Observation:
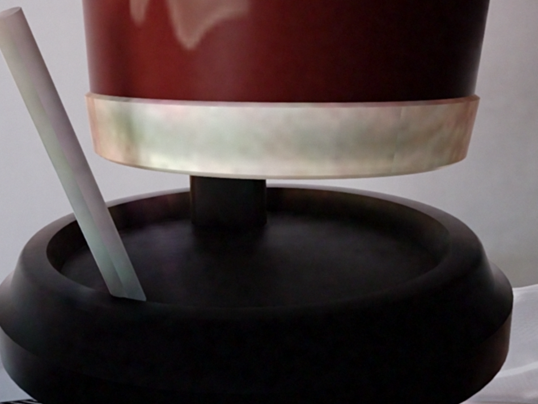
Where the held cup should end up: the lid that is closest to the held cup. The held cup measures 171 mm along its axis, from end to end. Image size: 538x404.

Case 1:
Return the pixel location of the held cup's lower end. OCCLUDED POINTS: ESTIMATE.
x=274, y=151
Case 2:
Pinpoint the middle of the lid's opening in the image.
x=244, y=235
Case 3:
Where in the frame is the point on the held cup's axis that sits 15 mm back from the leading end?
x=277, y=64
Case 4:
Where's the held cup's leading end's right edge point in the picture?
x=460, y=154
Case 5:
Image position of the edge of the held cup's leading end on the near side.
x=280, y=181
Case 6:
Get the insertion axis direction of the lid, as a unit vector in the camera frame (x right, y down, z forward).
[0.05, 0.94, 0.33]
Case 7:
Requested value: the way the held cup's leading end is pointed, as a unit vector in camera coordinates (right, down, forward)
[0.00, 0.96, 0.26]
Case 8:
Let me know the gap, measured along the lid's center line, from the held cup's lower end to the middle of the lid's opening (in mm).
14.9
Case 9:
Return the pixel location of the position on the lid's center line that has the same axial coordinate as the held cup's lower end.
x=242, y=155
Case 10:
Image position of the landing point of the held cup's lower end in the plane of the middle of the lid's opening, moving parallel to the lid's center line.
x=275, y=232
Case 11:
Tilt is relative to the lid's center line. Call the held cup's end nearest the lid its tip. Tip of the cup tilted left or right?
Left
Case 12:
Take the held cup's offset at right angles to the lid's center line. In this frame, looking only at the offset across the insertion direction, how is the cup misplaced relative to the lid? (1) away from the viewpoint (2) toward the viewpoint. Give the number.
1
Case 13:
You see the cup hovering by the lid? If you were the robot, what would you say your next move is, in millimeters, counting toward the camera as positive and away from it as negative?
+1.9 mm
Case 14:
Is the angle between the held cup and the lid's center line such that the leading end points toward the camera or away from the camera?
Toward
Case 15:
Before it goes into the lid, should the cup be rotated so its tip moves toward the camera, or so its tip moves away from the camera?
It should be rotated so its tip moves away from the camera.
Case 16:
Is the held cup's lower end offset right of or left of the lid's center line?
Right
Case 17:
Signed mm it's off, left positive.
-5.6 mm
